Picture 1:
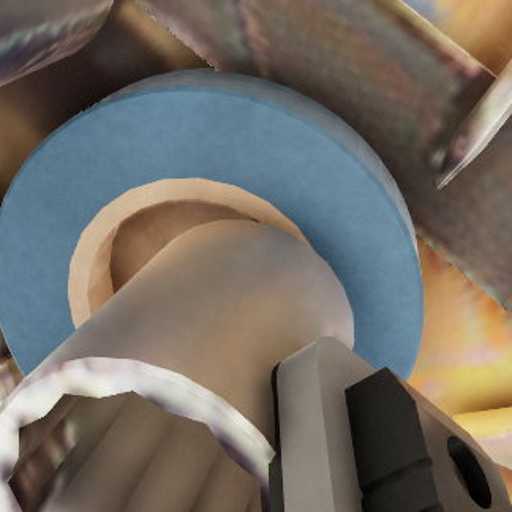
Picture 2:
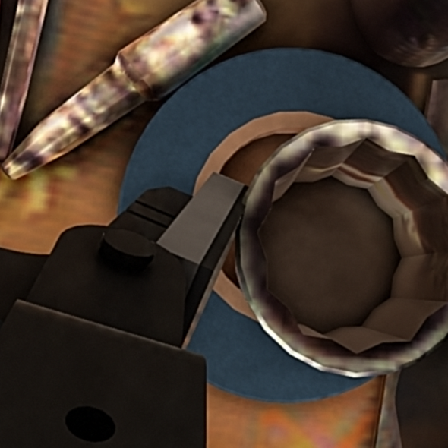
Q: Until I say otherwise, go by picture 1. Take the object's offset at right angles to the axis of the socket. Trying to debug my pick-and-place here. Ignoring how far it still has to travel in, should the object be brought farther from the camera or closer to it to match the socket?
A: Farther
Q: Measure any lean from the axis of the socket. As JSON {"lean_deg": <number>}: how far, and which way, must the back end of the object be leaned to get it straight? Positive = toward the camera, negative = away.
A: {"lean_deg": 3}
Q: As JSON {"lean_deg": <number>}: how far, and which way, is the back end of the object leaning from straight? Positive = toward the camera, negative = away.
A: {"lean_deg": -3}
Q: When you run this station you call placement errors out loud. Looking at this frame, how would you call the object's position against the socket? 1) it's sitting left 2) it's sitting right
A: 2
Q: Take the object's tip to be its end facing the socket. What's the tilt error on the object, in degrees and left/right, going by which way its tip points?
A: 6° right
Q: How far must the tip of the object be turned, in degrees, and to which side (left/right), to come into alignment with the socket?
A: 6 degrees, left
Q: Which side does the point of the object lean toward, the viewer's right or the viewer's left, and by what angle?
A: The viewer's right, 6°
